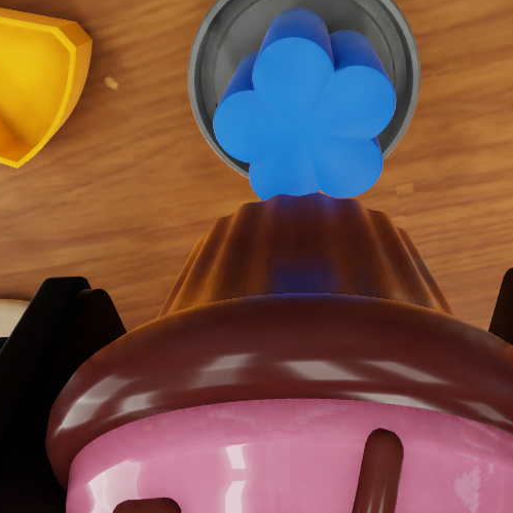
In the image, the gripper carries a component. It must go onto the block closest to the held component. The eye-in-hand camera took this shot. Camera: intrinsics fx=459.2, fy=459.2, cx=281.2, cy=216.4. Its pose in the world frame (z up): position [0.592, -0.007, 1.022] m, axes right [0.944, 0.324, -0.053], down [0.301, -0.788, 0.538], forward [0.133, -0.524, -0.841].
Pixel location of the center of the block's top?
(305, 133)
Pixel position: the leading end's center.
(304, 275)
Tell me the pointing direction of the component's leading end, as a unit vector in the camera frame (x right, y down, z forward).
[0.03, -0.68, 0.73]
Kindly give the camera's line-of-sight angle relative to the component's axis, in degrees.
50
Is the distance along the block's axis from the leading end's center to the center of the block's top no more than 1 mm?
no
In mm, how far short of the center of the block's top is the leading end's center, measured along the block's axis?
37.5 mm
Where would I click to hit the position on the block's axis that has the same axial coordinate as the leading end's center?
(302, 237)
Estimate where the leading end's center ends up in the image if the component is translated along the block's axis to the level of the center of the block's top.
(306, 163)
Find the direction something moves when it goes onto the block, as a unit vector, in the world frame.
[0.00, 0.00, -1.00]
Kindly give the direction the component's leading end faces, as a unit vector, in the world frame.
[-0.08, 0.16, -0.98]
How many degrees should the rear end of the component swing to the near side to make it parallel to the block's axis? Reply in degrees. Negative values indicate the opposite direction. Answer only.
10
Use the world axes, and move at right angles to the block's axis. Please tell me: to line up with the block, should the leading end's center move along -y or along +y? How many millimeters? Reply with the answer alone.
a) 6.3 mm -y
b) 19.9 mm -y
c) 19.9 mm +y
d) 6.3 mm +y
d
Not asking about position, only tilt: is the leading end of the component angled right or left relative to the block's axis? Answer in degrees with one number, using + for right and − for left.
-1
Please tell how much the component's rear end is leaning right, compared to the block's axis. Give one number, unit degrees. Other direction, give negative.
1
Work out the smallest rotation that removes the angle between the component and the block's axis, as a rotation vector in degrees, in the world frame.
[-9, -5, 0]
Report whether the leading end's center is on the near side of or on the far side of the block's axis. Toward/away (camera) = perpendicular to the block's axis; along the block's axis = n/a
far side
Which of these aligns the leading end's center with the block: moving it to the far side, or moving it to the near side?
near side
